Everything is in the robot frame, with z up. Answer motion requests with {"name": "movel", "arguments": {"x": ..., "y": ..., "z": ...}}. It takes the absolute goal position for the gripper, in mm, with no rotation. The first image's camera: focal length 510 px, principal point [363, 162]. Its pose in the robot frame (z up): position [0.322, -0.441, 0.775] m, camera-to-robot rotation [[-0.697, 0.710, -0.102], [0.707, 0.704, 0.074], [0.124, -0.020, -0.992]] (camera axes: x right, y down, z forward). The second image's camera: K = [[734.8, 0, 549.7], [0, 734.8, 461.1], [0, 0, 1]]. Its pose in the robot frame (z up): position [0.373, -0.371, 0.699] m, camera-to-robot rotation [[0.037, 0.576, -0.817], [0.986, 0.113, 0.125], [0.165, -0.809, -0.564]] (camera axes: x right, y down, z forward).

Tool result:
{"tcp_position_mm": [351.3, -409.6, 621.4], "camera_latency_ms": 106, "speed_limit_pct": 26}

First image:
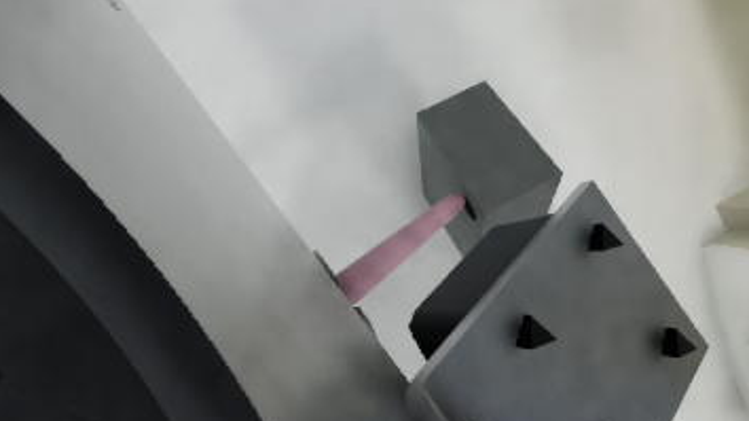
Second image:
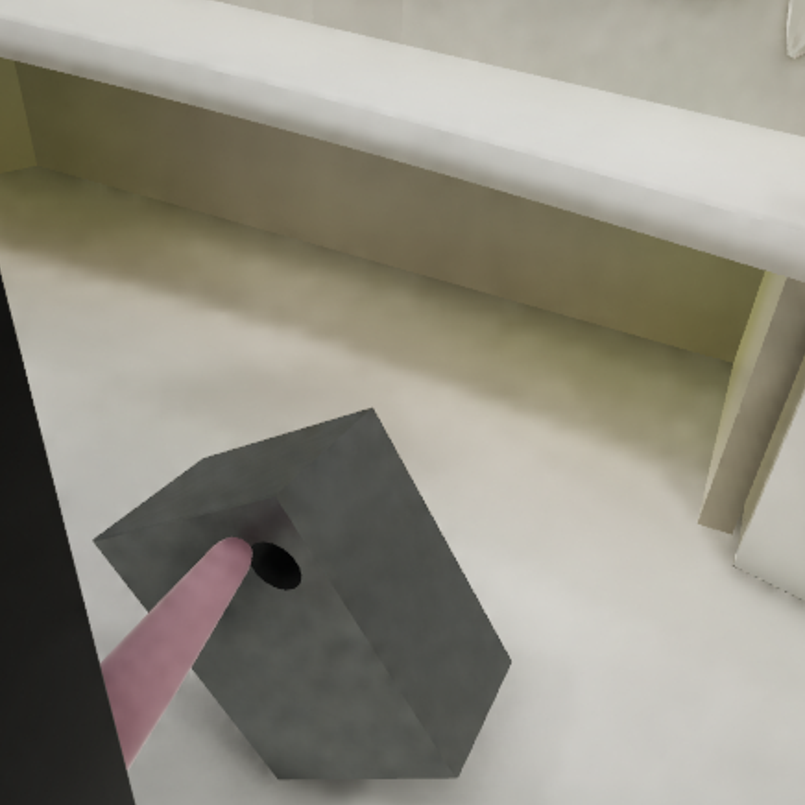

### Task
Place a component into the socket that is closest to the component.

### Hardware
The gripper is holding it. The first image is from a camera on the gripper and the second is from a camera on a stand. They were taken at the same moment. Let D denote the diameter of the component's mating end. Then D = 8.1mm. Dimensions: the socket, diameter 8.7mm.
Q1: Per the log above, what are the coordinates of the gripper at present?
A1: [351.3, -409.6, 621.4]
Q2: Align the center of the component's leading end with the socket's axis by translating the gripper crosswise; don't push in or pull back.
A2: {"name": "movel", "arguments": {"x": 352.8, "y": -405.3, "z": 618.4}}
